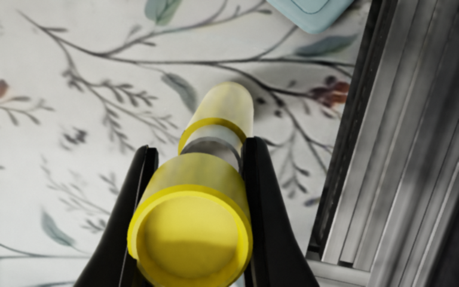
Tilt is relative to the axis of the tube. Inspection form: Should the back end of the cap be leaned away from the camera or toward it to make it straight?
The back end should be leaned 2° away from the camera.
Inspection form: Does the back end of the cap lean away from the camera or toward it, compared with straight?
The back end leans 2° toward the camera.
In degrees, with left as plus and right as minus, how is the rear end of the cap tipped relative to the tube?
-3°
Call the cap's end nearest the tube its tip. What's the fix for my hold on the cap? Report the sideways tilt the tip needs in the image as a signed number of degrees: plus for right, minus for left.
3°
